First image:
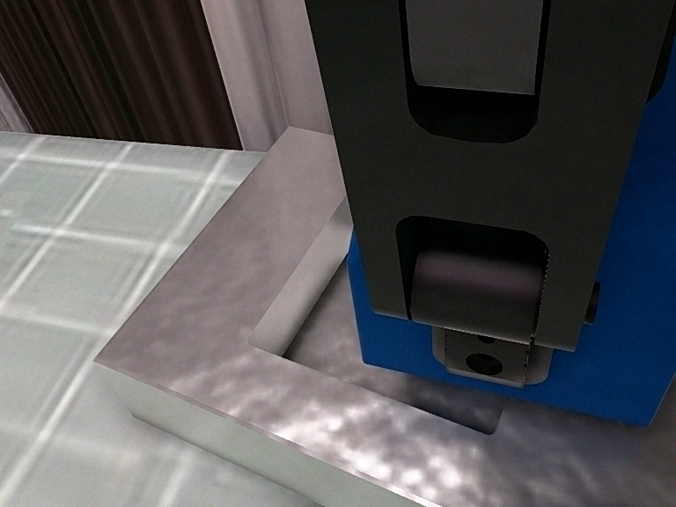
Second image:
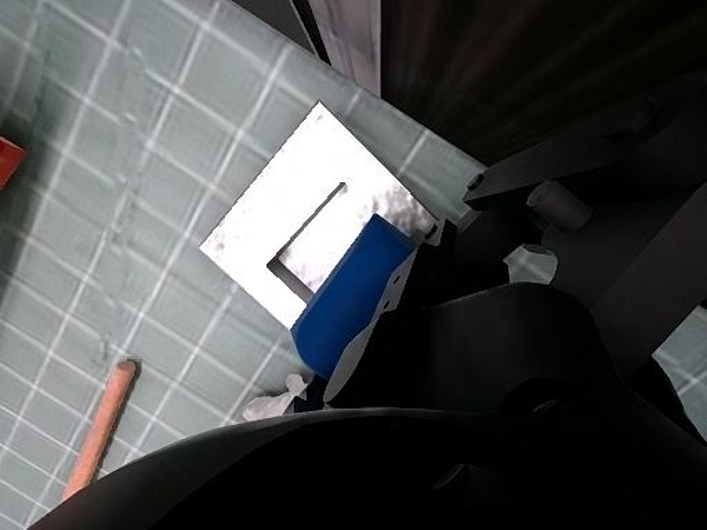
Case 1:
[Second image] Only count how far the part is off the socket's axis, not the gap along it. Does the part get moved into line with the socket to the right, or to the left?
left
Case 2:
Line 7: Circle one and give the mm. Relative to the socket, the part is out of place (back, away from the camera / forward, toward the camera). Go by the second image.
Back, away from the camera, 10.2 mm
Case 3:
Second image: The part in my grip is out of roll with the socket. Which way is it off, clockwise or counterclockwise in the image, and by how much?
Counterclockwise, by 8°.
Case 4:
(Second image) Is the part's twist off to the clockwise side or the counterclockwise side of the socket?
counterclockwise
